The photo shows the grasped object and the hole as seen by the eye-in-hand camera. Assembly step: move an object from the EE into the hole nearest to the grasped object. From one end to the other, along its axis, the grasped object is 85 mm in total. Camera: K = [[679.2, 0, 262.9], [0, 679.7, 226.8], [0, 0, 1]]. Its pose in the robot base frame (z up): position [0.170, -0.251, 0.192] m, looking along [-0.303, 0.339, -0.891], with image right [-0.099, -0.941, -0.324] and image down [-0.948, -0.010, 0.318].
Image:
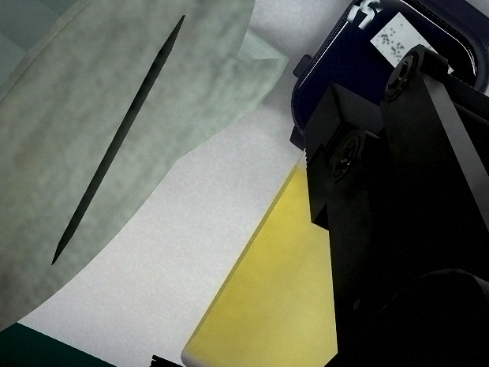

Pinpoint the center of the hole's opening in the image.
[111, 153]
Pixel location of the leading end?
[241, 253]
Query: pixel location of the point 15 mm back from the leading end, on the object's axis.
[316, 300]
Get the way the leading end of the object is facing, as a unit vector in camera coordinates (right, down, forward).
[-0.85, -0.53, 0.02]
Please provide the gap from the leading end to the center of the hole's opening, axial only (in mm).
28 mm
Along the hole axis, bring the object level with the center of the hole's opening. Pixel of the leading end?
[113, 155]
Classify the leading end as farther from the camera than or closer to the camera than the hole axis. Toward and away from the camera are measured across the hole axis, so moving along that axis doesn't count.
farther
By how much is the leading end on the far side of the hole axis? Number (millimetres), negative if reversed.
+2
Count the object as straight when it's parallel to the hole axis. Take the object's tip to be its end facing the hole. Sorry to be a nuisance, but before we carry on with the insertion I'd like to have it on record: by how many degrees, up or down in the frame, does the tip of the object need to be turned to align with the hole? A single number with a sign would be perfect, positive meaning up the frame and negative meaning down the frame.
+5°
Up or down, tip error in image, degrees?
Down 5°
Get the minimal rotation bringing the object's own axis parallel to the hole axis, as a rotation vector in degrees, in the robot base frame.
[-4, 3, -3]
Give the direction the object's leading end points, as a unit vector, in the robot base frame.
[0.58, 0.81, 0.09]
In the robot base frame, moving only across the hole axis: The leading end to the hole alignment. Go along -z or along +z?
+z
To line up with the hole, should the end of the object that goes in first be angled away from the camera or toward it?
away
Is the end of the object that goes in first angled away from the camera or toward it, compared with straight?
toward
